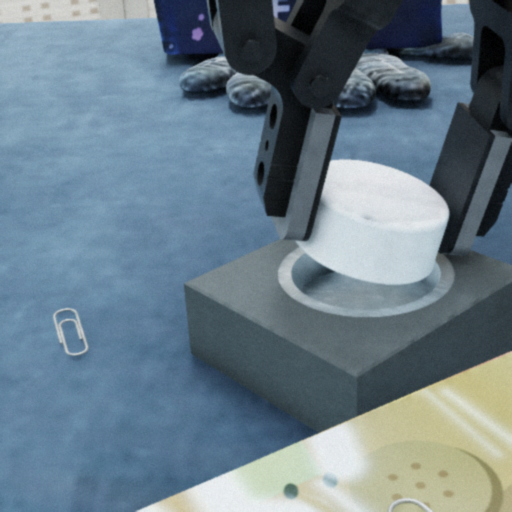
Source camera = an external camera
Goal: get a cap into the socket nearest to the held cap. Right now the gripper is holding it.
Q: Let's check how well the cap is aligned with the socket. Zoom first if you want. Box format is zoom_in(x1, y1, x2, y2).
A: zoom_in(160, 140, 460, 440)
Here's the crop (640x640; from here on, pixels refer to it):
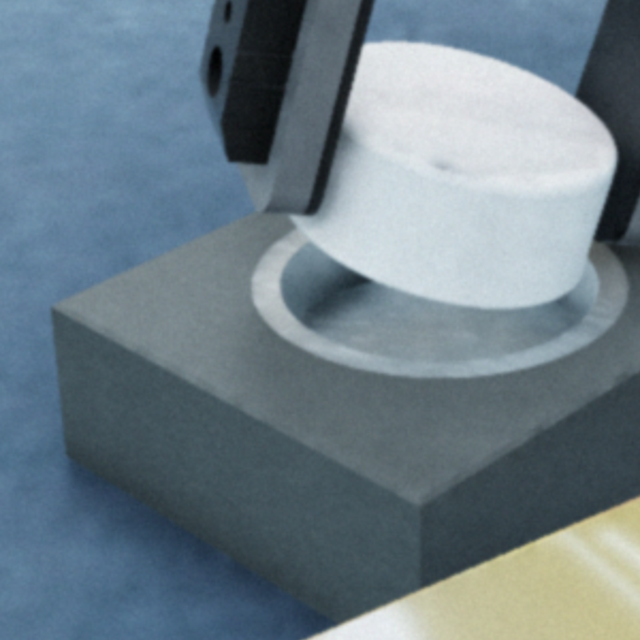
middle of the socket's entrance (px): (437, 280)
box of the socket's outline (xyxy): [280, 209, 598, 361]
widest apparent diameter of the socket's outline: 318 px
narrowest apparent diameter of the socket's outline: 152 px
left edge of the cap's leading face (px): (280, 188)
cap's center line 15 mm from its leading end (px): (463, 123)
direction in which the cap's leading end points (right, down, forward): [-0.21, 0.85, 0.48]
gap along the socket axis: 7 mm
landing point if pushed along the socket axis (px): (431, 274)
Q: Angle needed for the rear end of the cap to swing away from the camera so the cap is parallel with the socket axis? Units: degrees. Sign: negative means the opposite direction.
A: 0
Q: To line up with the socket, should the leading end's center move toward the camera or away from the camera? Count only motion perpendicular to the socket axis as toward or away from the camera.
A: toward
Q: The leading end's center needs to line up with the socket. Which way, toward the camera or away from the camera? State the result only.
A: toward
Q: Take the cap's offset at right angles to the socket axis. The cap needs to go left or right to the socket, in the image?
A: Right
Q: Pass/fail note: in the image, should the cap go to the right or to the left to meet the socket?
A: To the right
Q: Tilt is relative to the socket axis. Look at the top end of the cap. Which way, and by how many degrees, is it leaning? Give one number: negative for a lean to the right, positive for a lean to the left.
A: -15°
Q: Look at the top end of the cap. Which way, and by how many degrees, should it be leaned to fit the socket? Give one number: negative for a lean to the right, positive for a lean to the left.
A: +15°
